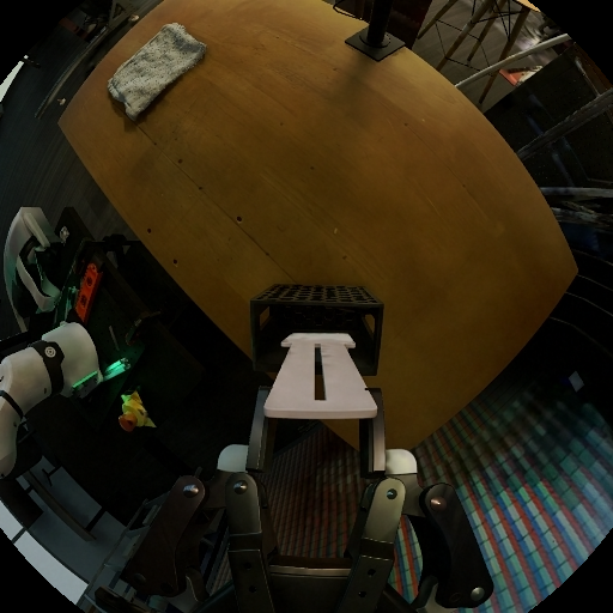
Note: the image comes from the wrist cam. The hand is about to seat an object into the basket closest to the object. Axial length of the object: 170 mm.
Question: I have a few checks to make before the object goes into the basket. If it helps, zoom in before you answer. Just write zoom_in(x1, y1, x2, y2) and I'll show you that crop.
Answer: zoom_in(170, 270, 470, 570)
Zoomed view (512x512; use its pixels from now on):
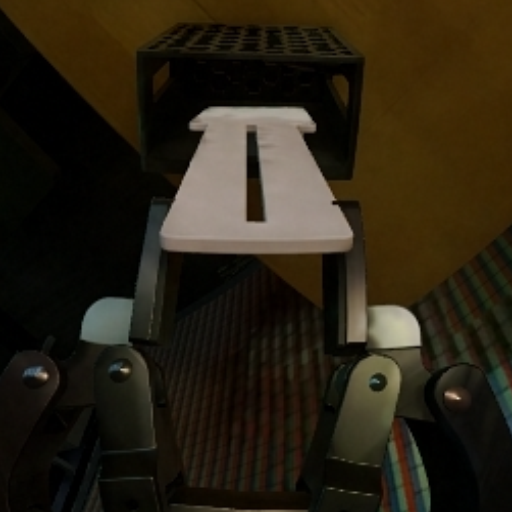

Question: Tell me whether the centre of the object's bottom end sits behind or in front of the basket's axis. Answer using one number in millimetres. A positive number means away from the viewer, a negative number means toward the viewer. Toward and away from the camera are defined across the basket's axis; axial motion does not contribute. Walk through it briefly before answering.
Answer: Leading end at x=256, y=131, basket at x=247, y=113
Gap along the axis ≈ 4.4 mm
Pushed straight in, it lands at x=256, y=128
Its miss has a component of 14.3 px away from the viewer
Scale that way ≈ 1.61 px/mm
Offset = 14.3 / 1.61 = 8.9 mm
=> +8.9

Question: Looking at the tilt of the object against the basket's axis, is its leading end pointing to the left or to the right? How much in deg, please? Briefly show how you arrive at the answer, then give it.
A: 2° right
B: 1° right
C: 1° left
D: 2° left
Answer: Leading end at x=256, y=131
50 mm back along its center line: x=258, y=151
If it were straight, that would be at x=253, y=168
The difference has a component of 3.4 px to the right
At about 2.12 px/mm, that's 3.4 / 2.12 = 1.6 mm
Its back end leans asin(1.6 / 50) = 2° that way, so its leading end points to the left
=> D

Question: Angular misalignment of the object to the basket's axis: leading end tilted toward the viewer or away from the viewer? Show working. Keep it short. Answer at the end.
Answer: If it were straight, the object would be seen about 21° from end-on
It's seen about 11° from end-on
Its back end leans 21 - 11 = 10° toward the viewer, so its leading end points away from the viewer
=> away
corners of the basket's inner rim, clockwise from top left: x=142, y=56, x=356, y=62, x=347, y=165, x=147, y=157
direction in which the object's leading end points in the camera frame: [0.03, -0.04, 1.00]
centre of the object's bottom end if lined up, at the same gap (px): x=247, y=115
